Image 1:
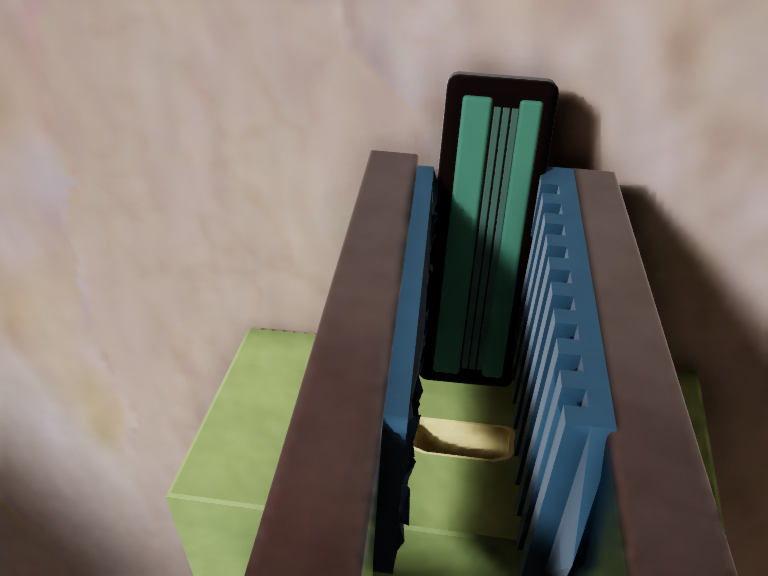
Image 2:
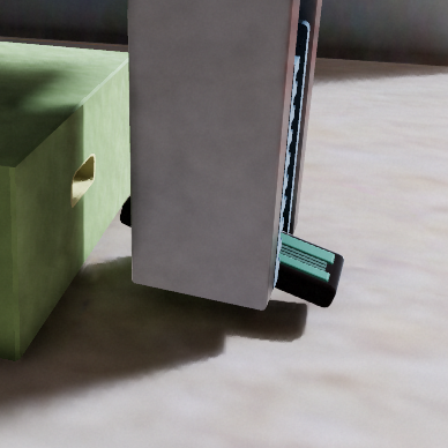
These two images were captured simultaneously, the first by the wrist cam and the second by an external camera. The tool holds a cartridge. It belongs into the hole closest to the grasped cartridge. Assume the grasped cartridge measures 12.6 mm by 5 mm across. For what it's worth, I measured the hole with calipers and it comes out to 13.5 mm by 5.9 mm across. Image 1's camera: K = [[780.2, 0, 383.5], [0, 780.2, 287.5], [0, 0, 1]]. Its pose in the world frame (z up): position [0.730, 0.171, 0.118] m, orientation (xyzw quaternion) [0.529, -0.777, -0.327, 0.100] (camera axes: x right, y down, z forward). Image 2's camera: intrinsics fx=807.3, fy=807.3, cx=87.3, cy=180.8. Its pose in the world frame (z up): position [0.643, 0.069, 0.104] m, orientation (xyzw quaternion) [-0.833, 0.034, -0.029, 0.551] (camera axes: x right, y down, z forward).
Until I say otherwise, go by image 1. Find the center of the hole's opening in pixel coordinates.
(460, 438)
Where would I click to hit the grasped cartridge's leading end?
(464, 377)
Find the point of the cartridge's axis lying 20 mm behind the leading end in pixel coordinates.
(482, 240)
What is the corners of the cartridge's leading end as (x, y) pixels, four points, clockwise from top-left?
(418, 364), (509, 373), (512, 391), (417, 382)
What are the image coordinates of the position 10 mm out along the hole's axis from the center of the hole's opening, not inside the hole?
(461, 388)
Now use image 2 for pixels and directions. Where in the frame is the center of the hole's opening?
(83, 178)
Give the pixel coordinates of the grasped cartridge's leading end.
(130, 197)
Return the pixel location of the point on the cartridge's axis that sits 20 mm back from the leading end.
(231, 239)
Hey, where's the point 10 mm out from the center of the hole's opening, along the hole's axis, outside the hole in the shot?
(134, 185)
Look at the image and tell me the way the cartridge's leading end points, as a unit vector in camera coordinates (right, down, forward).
[-0.90, -0.37, 0.23]
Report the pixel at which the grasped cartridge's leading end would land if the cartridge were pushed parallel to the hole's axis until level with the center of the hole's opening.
(83, 191)
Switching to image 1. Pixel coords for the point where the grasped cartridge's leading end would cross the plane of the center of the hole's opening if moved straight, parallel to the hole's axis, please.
(463, 425)
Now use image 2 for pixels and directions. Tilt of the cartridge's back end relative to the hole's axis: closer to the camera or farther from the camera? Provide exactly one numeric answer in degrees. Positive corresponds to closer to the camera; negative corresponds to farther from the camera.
-2
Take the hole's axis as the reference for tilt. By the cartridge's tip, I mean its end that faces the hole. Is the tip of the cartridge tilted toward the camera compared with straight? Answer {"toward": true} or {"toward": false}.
{"toward": true}
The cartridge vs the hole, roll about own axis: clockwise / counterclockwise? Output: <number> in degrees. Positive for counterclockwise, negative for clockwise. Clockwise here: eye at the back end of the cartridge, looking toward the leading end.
6
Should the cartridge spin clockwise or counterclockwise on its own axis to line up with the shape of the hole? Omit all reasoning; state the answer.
Clockwise
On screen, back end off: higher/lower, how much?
Lower, 14°
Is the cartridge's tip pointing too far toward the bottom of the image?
No
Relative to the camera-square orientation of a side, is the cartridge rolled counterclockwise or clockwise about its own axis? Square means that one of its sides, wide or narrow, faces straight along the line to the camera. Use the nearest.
Counterclockwise
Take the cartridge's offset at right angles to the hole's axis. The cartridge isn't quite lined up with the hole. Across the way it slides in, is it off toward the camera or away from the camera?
away
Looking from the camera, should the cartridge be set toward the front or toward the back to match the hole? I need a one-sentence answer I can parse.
It should be set toward the front.
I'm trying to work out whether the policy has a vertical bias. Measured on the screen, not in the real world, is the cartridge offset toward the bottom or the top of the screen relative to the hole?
Bottom
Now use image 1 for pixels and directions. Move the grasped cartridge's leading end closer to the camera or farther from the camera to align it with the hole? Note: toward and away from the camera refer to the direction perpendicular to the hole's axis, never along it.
Closer
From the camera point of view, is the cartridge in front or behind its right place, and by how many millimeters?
Behind, 2.6 mm
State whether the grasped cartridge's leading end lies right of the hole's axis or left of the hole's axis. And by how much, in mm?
0.4 mm right
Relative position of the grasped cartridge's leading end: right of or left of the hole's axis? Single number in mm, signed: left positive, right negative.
-0.4
